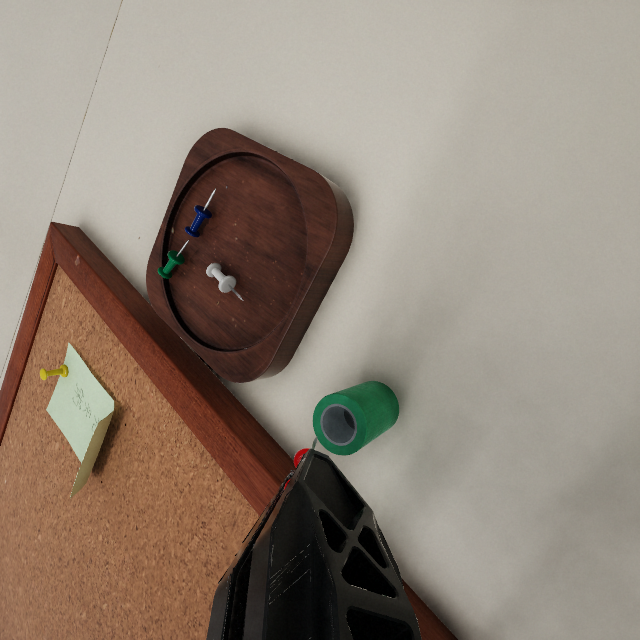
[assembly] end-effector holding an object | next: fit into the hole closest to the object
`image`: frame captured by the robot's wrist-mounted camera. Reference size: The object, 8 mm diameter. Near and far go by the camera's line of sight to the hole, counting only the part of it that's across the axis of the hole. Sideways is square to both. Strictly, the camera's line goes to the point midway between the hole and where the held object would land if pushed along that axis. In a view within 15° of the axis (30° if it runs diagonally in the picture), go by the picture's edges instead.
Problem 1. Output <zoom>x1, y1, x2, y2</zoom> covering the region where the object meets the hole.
<zoom>280, 380, 390, 490</zoom>
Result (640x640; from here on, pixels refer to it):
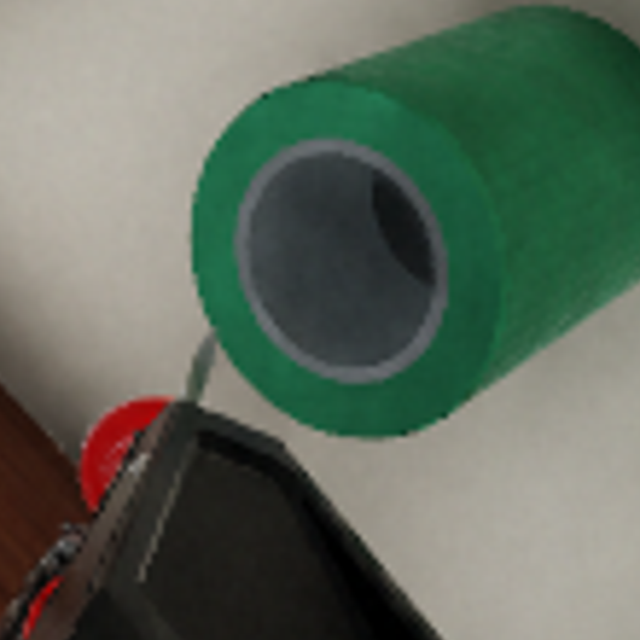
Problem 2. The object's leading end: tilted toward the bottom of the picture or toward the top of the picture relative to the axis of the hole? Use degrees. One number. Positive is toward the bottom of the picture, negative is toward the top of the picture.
-24
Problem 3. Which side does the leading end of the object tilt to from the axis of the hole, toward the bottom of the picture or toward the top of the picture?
Up
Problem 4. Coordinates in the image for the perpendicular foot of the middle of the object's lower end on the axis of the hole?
[300, 279]
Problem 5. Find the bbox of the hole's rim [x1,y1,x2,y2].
[248, 152, 434, 367]
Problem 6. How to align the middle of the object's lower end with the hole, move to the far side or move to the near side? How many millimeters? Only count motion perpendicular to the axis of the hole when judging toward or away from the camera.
Near side, 6 mm
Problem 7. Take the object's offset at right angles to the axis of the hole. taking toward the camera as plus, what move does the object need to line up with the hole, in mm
+6 mm
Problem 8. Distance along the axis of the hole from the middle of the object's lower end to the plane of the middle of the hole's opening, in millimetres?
4 mm
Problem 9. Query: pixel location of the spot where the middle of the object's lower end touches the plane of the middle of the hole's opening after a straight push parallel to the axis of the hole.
[255, 305]
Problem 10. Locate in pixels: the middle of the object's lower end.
[215, 325]
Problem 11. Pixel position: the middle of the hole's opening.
[338, 260]
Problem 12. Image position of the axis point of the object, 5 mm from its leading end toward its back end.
[195, 384]
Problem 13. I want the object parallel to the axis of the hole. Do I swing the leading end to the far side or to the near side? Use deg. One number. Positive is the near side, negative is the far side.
+8
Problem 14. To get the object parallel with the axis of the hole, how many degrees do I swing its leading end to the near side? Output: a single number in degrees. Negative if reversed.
+8
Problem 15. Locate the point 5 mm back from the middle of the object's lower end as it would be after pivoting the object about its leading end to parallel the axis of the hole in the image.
[162, 352]
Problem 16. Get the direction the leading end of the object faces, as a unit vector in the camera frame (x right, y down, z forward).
[0.19, -0.29, 0.94]
